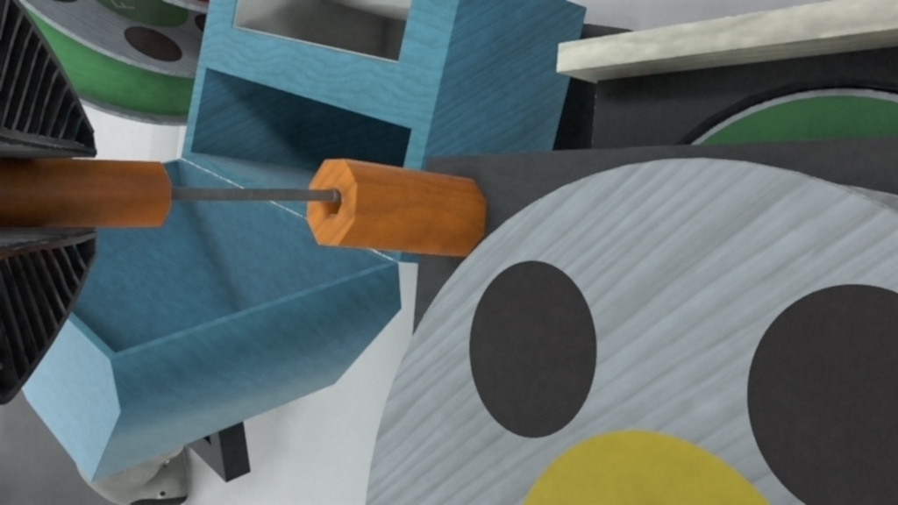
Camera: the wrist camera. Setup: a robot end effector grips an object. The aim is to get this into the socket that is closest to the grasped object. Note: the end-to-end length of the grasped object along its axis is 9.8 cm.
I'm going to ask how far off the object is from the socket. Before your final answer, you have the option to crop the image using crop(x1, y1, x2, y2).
crop(220, 100, 400, 280)
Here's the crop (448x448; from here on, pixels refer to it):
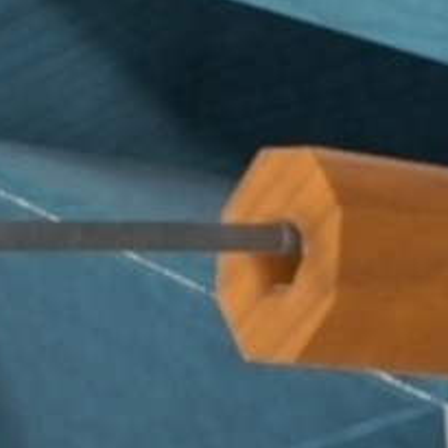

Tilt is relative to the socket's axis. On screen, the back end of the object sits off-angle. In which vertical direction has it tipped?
Down

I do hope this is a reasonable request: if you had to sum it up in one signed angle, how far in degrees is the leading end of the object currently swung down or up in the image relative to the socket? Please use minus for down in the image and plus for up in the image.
+6°

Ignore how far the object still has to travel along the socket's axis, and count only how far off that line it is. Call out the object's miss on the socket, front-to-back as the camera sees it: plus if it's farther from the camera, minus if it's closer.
-5.2 mm

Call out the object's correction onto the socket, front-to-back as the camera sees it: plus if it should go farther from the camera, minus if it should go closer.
+5.2 mm

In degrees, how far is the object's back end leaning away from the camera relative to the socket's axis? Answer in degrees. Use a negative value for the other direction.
-1

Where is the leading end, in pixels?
[298, 238]

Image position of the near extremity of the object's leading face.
[308, 239]

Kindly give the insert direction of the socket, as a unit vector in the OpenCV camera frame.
[0.75, 0.07, 0.66]

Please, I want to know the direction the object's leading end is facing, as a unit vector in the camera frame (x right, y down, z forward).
[0.75, -0.03, 0.66]

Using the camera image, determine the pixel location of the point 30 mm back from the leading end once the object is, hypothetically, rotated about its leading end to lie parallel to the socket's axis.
[31, 204]

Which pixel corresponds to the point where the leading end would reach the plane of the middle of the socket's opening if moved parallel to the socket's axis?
[306, 239]

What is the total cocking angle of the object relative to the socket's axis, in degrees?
6°
